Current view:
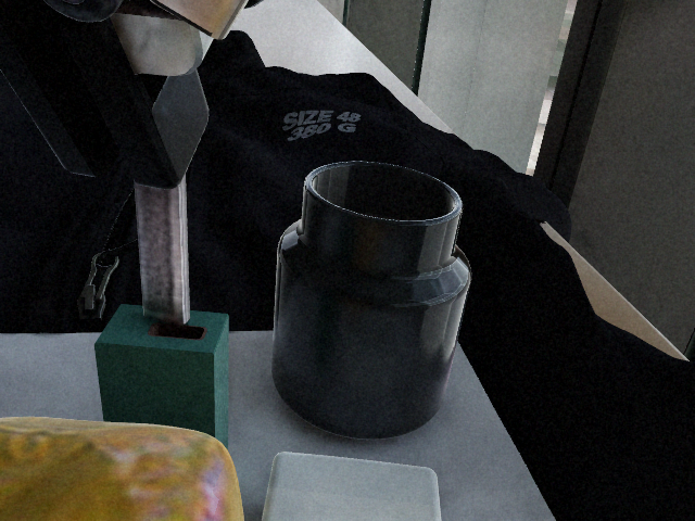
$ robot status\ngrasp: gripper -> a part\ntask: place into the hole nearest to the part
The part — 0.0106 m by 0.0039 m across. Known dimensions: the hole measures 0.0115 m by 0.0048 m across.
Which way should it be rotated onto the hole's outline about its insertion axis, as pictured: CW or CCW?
CCW
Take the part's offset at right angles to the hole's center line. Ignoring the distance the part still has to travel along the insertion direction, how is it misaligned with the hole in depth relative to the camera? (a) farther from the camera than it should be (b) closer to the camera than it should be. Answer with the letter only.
a
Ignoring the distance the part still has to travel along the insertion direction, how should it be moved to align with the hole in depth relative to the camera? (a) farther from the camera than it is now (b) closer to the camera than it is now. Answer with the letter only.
b
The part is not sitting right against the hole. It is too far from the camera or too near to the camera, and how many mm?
Too far from the camera, by 5.0 mm.
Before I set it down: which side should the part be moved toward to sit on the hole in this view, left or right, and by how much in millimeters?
Right, 2.2 millimeters
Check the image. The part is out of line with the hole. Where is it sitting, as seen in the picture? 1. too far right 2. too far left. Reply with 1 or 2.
2
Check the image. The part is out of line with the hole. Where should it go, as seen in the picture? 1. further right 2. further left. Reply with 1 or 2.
1
